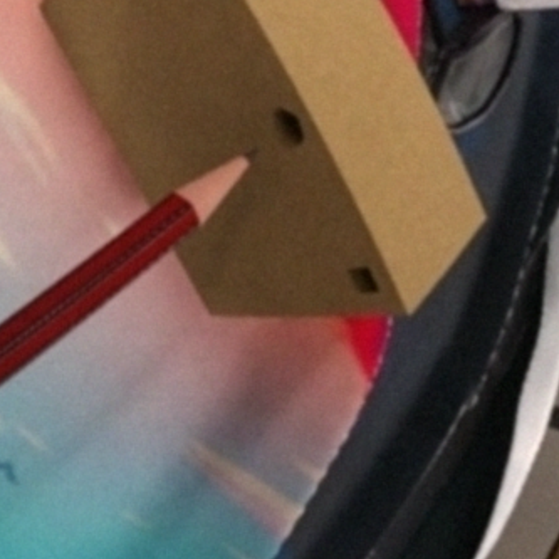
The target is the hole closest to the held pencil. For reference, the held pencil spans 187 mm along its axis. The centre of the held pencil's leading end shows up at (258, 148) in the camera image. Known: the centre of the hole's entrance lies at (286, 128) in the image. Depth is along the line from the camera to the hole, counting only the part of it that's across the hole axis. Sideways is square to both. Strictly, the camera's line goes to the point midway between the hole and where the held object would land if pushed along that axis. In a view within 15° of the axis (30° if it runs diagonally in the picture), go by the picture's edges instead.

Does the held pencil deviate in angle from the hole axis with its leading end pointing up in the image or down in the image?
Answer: up
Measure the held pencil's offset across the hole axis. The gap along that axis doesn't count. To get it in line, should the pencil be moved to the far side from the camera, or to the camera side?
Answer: To the camera side, 2.2 mm.
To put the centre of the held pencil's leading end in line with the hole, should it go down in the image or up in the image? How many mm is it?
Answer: up, 0.2 mm
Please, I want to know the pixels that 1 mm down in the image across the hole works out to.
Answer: 5.8
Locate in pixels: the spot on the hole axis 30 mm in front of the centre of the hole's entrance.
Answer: (156, 214)
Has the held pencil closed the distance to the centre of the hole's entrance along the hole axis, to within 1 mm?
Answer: no
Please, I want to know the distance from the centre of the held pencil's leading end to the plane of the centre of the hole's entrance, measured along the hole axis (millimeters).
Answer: 5.7 mm
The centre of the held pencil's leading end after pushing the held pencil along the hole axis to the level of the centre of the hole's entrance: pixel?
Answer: (279, 134)
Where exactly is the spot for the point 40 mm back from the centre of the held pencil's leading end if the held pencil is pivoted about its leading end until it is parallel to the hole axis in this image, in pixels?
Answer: (65, 273)
